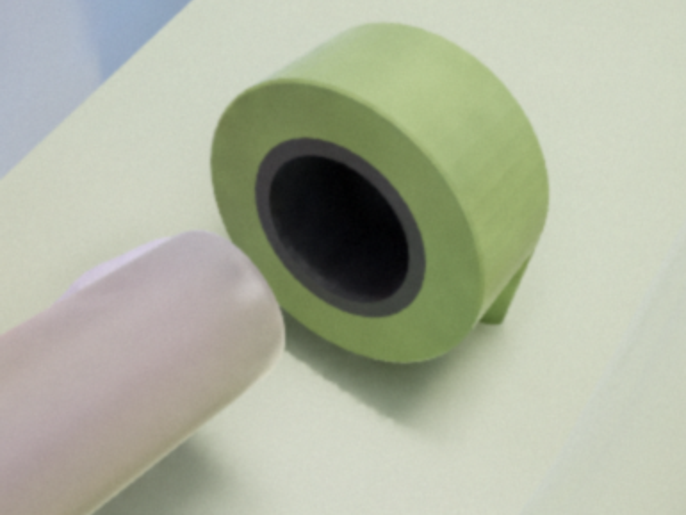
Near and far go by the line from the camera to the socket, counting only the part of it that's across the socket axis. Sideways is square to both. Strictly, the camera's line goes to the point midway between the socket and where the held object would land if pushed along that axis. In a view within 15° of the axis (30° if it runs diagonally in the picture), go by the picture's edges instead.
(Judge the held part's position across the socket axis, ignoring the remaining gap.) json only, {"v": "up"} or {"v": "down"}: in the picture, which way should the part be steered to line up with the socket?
{"v": "down"}
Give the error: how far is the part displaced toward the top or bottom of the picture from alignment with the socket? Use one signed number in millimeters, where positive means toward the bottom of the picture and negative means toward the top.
-3.7 mm
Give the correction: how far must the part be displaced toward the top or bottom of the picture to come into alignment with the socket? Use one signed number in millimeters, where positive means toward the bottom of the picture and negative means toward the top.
+3.7 mm
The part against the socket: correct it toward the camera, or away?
toward the camera
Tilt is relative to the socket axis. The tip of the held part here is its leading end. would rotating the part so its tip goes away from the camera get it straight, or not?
yes
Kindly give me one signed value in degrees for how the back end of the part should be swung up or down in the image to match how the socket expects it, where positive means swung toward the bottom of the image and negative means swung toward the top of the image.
+6°
